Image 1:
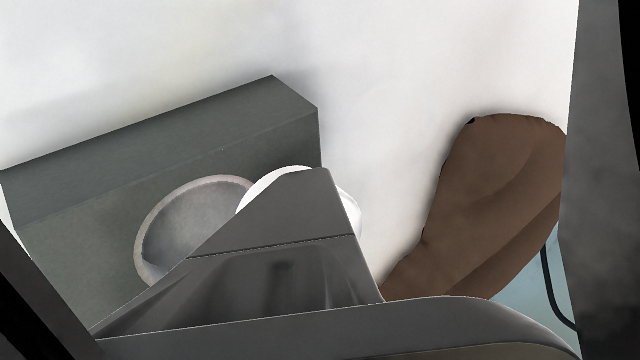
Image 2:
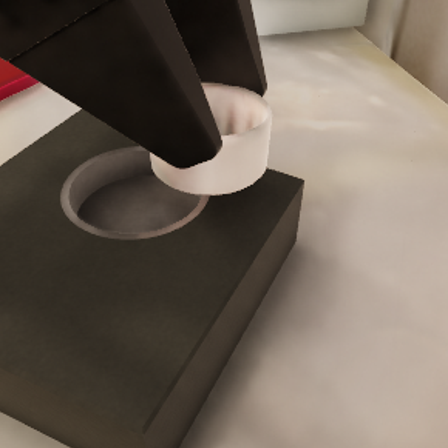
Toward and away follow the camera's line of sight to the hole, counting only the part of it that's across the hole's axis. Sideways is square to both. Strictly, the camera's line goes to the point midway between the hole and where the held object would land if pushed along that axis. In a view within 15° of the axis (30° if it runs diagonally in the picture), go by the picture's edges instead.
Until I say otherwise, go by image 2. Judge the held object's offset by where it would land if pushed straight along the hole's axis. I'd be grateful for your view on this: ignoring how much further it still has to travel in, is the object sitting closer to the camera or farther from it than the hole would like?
closer
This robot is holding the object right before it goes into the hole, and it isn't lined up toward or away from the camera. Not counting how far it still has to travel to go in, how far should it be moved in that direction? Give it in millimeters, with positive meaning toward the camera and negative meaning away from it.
-5.0 mm
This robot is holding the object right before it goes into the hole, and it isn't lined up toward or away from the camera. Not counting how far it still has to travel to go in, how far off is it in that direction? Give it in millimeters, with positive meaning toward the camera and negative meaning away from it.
+5.0 mm
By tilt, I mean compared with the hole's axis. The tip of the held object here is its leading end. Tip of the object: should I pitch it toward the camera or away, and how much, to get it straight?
Away, 5.4°
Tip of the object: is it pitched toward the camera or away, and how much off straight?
Toward, 5.4°
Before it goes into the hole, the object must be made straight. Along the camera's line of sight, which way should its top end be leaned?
Toward the camera
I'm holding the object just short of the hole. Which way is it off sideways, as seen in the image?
Right.
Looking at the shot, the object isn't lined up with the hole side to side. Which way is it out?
Right
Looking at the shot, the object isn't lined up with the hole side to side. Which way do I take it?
Left
